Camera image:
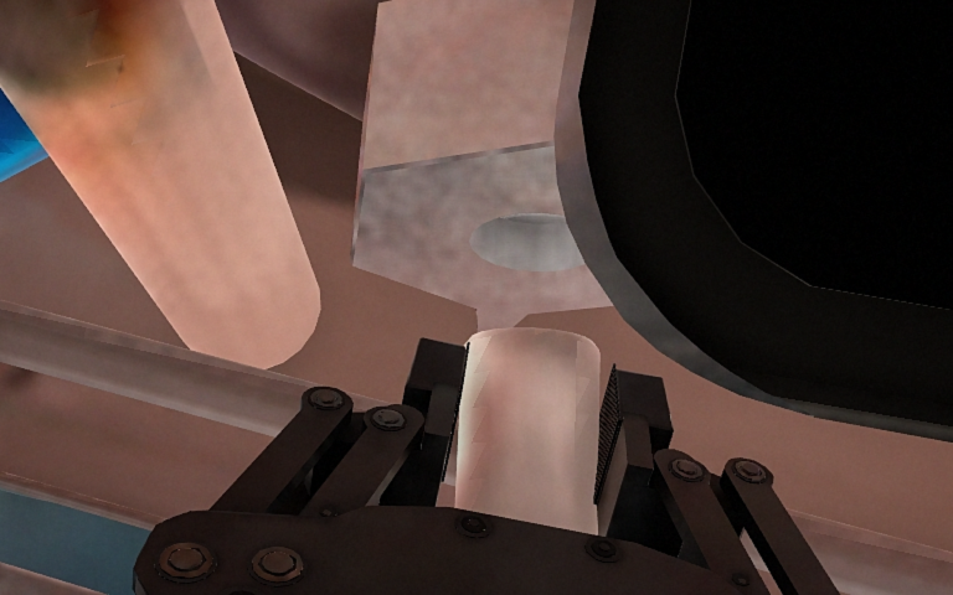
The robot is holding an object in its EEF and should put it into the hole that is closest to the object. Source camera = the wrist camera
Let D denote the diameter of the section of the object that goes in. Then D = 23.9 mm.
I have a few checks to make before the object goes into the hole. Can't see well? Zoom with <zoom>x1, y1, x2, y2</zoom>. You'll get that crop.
<zoom>340, 130, 750, 540</zoom>
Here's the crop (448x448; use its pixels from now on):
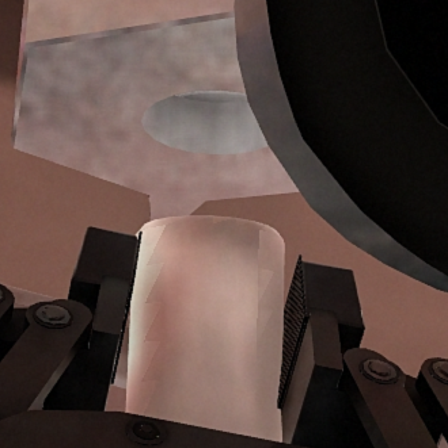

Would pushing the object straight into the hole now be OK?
Not yet. Swing the object's tail end 7° to the near side, pivoting on its leading end. Shift the object 0.7 mm right. Then slide it straight in.

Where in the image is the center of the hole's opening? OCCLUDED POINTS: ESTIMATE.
(216, 124)

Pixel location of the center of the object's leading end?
(209, 231)

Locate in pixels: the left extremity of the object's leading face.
(134, 228)

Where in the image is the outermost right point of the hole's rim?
(291, 125)

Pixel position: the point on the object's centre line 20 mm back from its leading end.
(204, 356)

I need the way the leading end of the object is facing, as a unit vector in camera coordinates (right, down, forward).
[0.05, -0.96, 0.26]

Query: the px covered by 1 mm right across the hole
6.0

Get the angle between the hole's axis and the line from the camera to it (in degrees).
65

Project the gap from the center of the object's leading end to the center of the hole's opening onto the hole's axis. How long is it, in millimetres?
19.1 mm

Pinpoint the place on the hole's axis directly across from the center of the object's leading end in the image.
(213, 231)

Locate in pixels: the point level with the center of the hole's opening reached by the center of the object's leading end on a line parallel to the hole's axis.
(212, 124)
